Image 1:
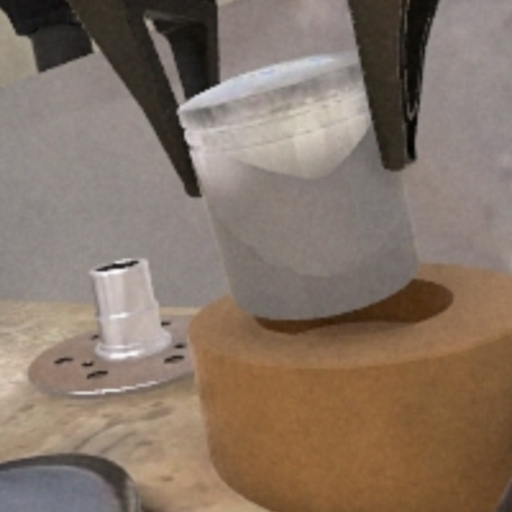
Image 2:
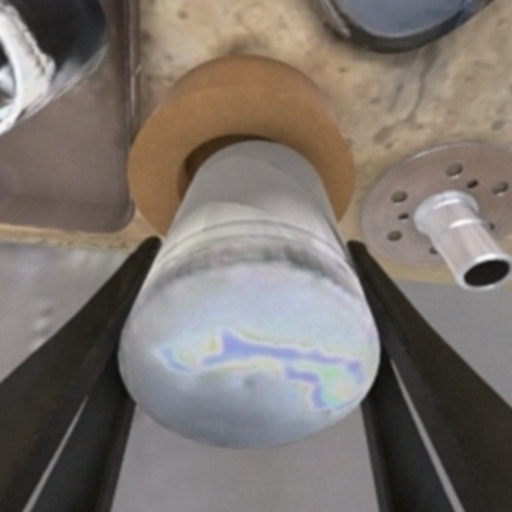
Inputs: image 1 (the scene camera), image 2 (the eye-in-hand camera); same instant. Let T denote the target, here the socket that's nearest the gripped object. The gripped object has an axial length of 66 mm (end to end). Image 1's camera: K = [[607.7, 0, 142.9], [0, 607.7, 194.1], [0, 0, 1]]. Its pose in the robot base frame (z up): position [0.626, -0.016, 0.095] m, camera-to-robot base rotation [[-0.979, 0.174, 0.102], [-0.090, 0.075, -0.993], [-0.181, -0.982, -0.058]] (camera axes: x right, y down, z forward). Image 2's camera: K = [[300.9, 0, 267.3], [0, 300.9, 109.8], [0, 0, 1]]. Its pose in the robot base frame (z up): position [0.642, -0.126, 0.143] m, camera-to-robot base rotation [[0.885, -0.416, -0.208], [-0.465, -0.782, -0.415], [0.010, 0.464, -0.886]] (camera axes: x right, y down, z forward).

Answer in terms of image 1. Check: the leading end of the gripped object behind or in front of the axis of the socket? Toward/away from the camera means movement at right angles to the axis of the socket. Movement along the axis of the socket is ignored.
behind
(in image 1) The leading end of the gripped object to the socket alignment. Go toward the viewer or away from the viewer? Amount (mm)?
1.6 mm toward
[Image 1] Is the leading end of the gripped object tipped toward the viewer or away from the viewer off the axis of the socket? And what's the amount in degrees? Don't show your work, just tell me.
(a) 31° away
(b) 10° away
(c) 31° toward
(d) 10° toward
b
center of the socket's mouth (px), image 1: (348, 302)
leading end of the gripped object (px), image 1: (321, 274)
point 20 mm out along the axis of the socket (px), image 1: (338, 239)
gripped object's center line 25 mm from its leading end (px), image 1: (302, 199)
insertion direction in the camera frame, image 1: [0.18, 0.98, 0.06]
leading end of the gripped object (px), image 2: (257, 205)
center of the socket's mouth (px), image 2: (242, 190)
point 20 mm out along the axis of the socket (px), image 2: (239, 226)
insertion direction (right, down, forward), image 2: [-0.01, -0.46, 0.89]
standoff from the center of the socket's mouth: 9.6 mm
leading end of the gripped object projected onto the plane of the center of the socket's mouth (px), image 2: (257, 189)
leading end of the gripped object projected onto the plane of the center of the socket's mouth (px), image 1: (326, 303)
